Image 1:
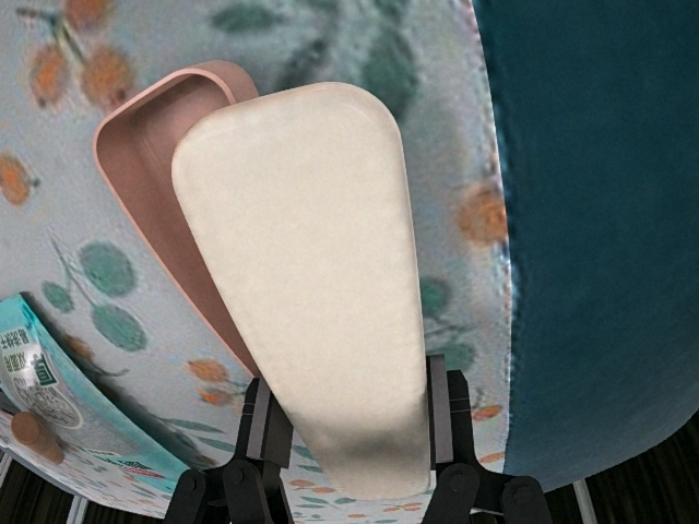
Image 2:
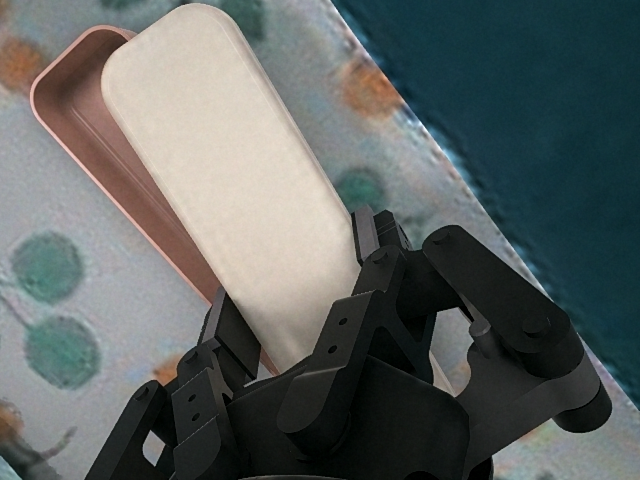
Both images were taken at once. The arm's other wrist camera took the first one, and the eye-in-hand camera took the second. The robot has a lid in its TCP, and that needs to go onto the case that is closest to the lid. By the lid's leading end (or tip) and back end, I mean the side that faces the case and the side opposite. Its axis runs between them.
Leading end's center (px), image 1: (354, 395)
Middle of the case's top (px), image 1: (296, 358)
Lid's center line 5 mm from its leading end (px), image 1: (353, 407)
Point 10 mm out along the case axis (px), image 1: (293, 381)
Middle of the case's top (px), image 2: (245, 263)
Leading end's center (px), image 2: (305, 280)
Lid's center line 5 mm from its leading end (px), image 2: (304, 284)
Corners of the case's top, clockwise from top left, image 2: (14, 96), (107, 8), (445, 407), (356, 467)
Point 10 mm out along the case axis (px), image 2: (241, 272)
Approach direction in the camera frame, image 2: [0.01, -0.27, 0.96]
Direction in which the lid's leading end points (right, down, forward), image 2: [0.09, -0.24, 0.97]
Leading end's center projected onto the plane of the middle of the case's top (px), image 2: (306, 272)
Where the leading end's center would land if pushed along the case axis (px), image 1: (353, 375)

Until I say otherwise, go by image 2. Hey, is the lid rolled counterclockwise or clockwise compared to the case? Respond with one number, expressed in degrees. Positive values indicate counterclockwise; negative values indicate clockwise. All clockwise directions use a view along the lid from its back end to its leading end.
-8

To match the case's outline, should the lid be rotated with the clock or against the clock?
against

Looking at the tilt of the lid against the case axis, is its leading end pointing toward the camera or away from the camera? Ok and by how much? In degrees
Away, 1°

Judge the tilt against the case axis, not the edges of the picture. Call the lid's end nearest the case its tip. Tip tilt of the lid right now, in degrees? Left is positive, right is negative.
-5°

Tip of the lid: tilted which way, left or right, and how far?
5° to the right

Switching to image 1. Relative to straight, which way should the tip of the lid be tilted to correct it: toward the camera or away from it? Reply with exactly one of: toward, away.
toward

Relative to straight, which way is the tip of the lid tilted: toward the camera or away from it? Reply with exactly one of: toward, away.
away
